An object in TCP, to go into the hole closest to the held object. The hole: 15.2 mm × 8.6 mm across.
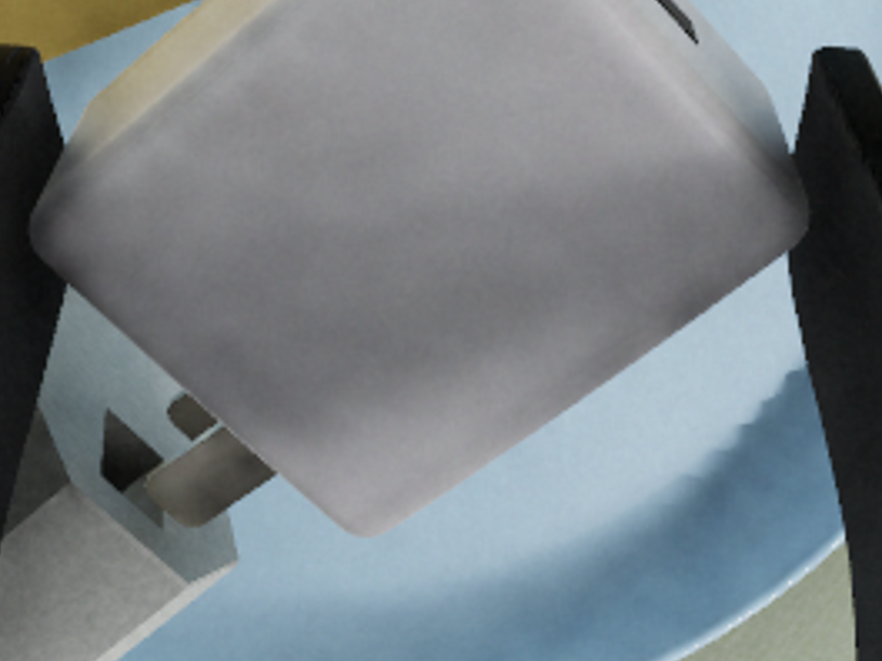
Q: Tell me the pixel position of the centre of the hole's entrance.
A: [133, 466]
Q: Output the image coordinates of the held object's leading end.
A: [175, 468]
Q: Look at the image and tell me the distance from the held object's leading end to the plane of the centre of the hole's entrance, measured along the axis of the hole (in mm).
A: 4.1 mm
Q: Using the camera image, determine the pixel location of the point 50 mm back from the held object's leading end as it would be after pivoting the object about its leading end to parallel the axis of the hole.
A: [559, 137]
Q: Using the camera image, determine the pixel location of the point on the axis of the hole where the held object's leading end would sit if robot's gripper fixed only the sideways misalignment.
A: [162, 442]
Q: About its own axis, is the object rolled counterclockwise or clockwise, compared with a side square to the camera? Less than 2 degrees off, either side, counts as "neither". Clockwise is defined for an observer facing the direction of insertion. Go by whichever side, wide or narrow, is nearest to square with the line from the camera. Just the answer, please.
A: Counterclockwise
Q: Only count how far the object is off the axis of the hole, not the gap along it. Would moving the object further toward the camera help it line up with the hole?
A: No
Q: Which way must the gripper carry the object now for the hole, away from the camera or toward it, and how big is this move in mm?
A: Away from the camera, 2.1 mm.
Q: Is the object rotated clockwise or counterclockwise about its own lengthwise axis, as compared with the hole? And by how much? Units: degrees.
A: 0 degrees
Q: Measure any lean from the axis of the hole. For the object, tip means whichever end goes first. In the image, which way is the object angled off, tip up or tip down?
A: Tip up
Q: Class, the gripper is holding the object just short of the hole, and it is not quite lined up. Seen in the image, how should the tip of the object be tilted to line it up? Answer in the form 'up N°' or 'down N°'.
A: down 4°
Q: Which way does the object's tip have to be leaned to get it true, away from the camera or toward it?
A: Toward
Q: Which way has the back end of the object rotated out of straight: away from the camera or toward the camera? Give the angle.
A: Toward the camera, 13°
